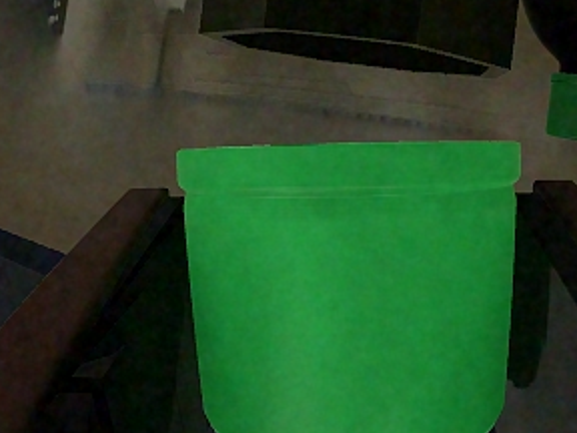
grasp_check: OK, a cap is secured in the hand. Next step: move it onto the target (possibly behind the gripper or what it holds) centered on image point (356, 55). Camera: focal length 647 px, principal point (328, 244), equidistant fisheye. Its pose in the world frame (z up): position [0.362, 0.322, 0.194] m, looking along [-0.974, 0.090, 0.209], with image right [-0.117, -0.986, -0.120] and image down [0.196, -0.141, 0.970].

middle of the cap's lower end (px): (348, 142)
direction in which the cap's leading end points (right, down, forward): [-0.03, -0.99, -0.16]
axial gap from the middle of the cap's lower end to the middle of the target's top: 7.3 mm
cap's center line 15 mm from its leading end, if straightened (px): (328, 303)
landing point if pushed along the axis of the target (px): (358, 61)
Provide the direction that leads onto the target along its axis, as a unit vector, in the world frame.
[0.00, 0.00, -1.00]
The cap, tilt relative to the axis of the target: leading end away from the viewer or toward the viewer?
away
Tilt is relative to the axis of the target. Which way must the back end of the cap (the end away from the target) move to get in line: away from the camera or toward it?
Away from the camera
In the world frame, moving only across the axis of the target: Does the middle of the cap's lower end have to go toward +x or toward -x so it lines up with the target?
+x
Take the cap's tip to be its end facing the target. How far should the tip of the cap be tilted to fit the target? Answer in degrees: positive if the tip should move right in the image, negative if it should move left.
+9°
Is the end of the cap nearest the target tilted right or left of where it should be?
left
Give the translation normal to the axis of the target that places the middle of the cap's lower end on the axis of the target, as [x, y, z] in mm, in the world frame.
[5.8, -0.3, 0.0]
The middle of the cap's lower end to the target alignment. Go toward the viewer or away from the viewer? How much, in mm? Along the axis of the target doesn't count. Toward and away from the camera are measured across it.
5.8 mm toward
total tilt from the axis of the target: 9 deg
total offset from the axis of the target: 5.8 mm
